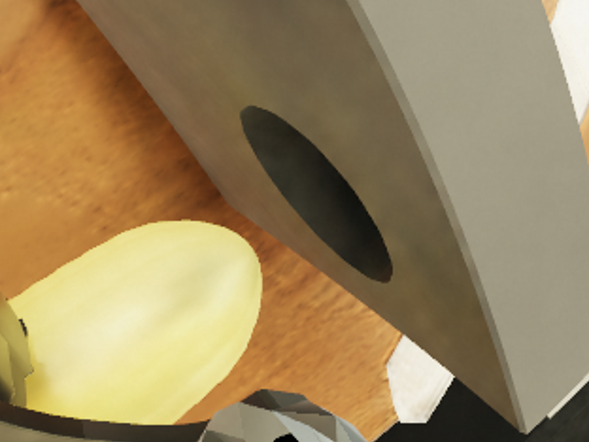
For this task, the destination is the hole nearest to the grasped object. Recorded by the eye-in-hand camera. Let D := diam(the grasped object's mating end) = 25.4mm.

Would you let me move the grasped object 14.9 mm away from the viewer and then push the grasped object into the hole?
No. That move goes the wrong way. Swing the grasped object's back end 3° toward the bottom of the picture and 2° away from the viewer, pivoting on its leading end. Shift the grasped object 14.9 mm toward the viewer. Then guide it straight in.
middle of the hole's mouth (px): x=315, y=195
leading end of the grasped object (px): x=250, y=247
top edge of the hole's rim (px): x=240, y=110
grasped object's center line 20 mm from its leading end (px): x=144, y=325
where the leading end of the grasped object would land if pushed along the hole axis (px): x=294, y=210
